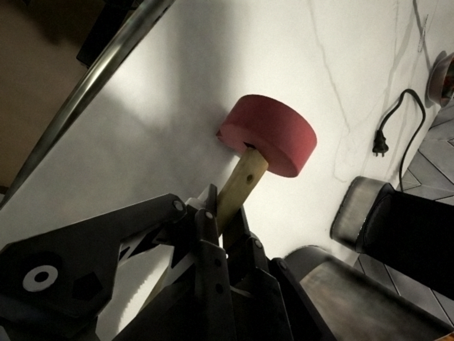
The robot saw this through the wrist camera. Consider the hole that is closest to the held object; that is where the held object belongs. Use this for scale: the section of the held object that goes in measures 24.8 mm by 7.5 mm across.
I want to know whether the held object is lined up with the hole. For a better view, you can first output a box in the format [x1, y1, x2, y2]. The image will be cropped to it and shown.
[180, 110, 290, 220]
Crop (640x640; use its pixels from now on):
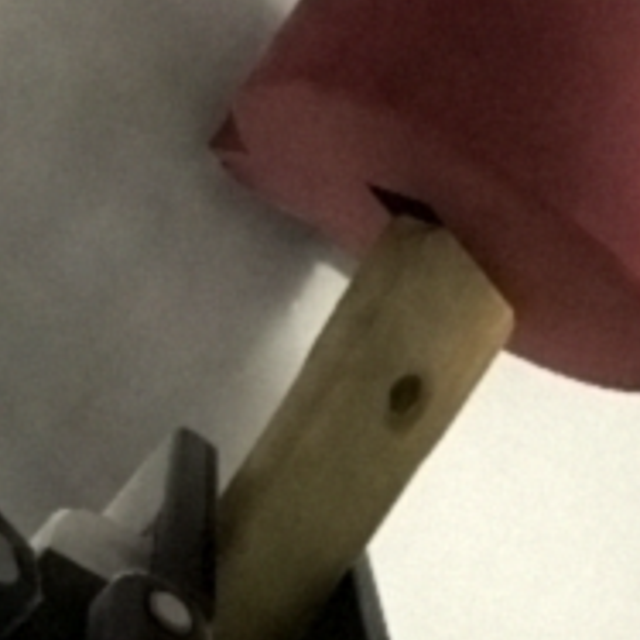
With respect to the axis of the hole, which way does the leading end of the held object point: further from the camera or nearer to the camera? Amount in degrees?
1° further
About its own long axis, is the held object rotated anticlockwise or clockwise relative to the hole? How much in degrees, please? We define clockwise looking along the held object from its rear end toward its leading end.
4° anticlockwise
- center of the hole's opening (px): (442, 251)
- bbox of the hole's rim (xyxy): [363, 182, 513, 315]
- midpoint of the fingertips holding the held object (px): (233, 530)
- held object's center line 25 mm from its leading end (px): (363, 422)
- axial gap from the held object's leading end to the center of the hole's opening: 0.03 cm
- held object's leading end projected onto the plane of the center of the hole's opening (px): (464, 261)
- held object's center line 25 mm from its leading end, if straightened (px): (359, 420)
